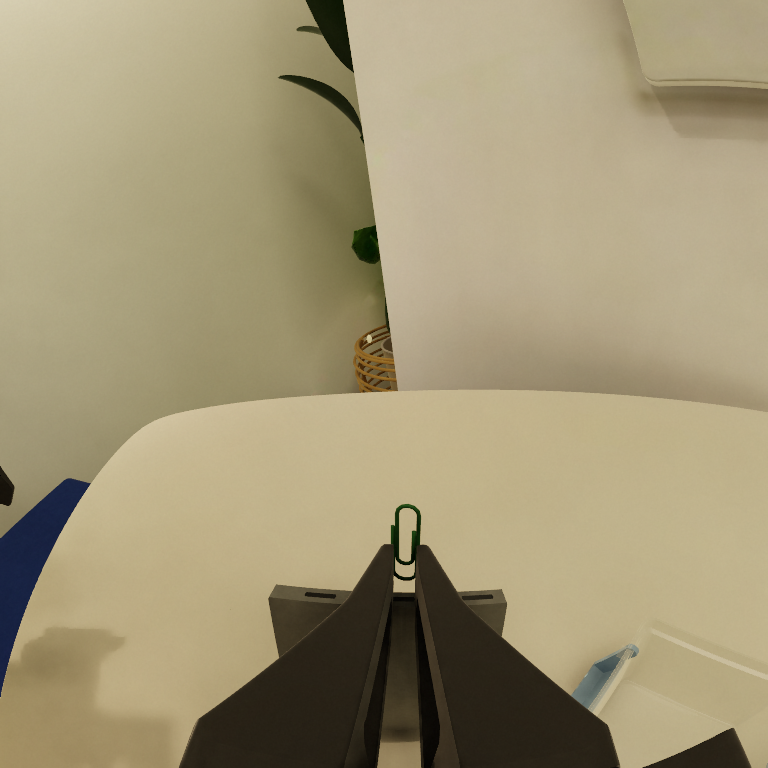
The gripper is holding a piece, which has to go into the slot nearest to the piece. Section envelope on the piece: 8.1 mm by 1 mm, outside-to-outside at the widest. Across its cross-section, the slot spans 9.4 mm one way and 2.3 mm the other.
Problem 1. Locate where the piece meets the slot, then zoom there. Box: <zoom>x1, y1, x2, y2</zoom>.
<zoom>340, 480, 490, 630</zoom>
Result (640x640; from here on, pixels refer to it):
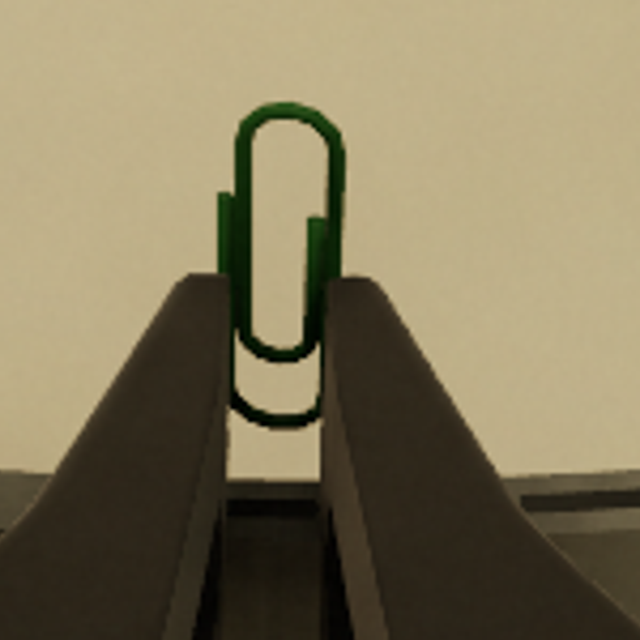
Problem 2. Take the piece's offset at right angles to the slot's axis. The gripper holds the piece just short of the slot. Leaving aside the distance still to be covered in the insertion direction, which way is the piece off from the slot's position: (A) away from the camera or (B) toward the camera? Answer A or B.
A
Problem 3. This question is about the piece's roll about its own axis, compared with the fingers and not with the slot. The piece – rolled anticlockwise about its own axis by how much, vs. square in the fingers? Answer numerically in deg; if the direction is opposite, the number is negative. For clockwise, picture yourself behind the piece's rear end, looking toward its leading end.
-11
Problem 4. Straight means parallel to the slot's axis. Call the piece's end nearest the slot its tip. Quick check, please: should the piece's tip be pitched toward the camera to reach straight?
Yes
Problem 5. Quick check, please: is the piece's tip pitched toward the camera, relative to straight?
No
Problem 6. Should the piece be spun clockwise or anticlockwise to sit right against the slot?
anticlockwise
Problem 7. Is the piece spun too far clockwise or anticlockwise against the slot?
clockwise
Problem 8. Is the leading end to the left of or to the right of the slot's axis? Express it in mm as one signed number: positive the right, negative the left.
1.7
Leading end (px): [275, 427]
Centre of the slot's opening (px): [249, 508]
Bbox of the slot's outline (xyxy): [179, 497, 320, 518]
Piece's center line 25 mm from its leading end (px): [280, 156]
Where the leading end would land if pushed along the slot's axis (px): [275, 455]
